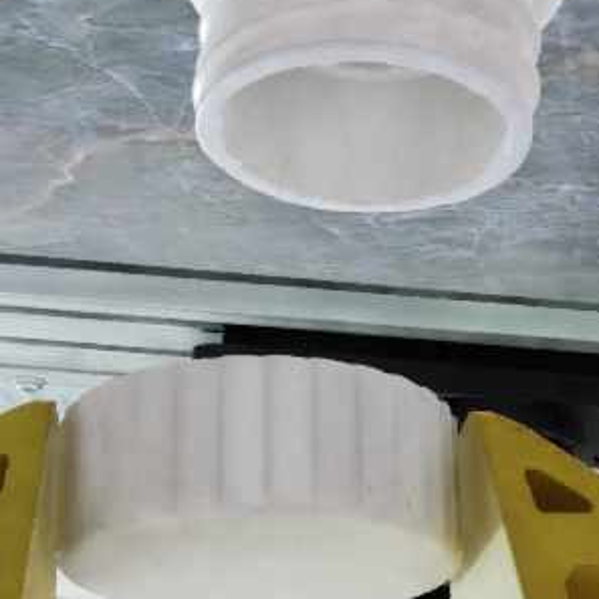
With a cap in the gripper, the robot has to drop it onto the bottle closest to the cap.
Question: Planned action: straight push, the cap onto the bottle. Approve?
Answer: No. Swing the cap's back end 5 deg to the left and 5 deg further from the camera, pivoting on its leading end. Shift the cap 9 mm to the right and 9 mm nearer to the camera. Then slide it straight on.
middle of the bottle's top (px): (362, 141)
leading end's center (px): (258, 436)
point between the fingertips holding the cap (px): (259, 427)
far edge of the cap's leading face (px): (260, 499)
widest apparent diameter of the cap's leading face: 396 px
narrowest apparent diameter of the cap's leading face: 144 px
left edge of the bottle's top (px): (192, 130)
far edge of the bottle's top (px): (352, 214)
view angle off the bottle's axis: 62 deg
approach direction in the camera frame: [0.08, -0.95, 0.31]
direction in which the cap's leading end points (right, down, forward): [0.00, -0.92, 0.39]
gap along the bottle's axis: 31 mm
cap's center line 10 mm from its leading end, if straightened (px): (251, 528)
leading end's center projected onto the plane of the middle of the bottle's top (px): (279, 174)
